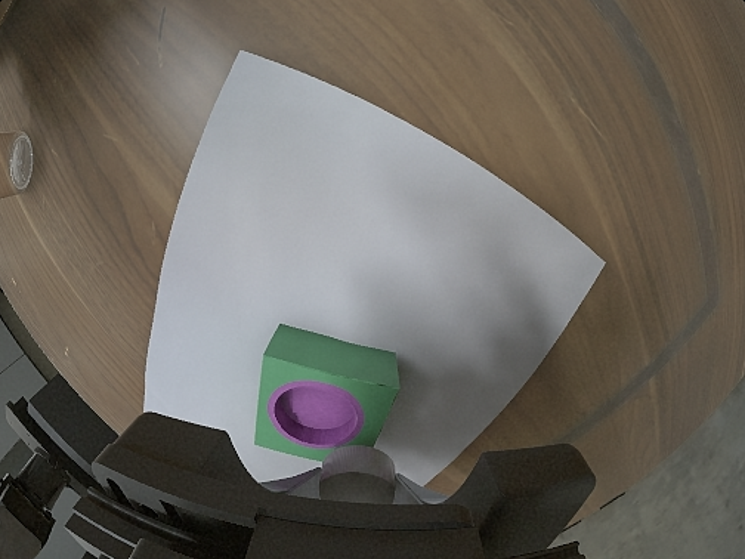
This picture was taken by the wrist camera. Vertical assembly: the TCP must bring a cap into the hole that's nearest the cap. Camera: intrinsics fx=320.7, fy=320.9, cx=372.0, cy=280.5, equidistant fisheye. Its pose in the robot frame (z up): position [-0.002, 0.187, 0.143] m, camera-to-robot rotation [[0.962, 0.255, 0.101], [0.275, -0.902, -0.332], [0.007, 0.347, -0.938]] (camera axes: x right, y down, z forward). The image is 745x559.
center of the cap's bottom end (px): (360, 469)
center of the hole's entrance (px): (315, 417)
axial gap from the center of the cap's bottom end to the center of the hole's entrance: 9.2 mm
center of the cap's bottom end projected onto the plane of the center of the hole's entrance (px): (360, 456)

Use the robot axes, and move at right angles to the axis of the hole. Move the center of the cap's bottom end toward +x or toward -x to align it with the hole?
-x

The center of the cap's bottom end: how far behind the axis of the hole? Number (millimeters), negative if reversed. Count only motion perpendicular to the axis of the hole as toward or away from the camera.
26.3

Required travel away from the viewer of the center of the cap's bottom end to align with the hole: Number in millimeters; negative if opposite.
-26.3

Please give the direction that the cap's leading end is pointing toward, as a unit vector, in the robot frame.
[0.05, -0.08, -1.00]

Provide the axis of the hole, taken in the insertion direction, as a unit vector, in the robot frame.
[0.00, 0.00, -1.00]

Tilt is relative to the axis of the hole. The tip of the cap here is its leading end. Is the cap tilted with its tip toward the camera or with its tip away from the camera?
It's tilted 5° with its tip away from the camera.

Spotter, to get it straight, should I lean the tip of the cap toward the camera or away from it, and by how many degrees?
Toward the camera, 5°

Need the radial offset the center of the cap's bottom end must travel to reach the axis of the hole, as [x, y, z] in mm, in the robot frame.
[-28.1, 22.3, 0.0]
